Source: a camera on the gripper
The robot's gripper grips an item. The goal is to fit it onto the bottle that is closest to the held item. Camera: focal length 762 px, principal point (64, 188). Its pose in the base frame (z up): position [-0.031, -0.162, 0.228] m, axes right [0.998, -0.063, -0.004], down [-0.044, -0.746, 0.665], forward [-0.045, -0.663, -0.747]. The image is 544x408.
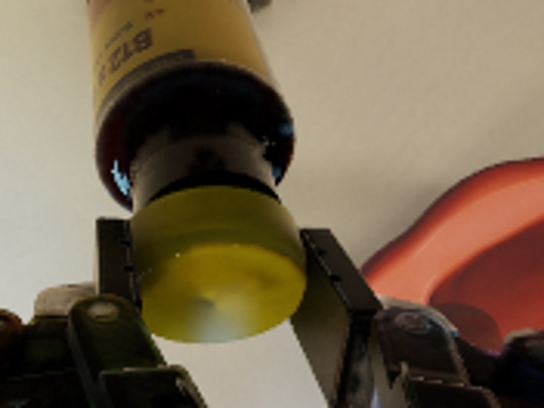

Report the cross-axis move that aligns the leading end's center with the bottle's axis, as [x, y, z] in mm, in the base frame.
[1.0, 3.2, 0.0]

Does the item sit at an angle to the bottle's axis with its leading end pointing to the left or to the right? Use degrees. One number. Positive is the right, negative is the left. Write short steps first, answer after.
Leading end at (206, 245)
10 mm back along its center line: (211, 282)
If it were straight, that would be at (212, 279)
The difference has a component of 1.9 px to the left
At about 4.74 px/mm, that's 1.9 / 4.74 = 0.4 mm
Its back end leans asin(0.4 / 10) = 2° that way, so its leading end points to the right
Answer: 2

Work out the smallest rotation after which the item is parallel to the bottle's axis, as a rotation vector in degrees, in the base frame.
[-7, 1, 0]

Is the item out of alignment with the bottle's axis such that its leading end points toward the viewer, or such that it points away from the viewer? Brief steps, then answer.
If it were straight, the item would be seen about 47° from end-on
It's seen about 53° from end-on
Its back end leans 53 - 47 = 6° away from the viewer, so its leading end points toward the viewer
Answer: toward

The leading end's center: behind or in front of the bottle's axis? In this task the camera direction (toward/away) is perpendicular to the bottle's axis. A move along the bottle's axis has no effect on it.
behind

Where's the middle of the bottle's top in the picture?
(209, 227)

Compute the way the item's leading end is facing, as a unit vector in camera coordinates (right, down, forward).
[0.01, -0.75, 0.66]

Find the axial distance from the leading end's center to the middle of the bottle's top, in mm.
2.6 mm

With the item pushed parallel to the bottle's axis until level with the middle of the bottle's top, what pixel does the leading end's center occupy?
(204, 237)
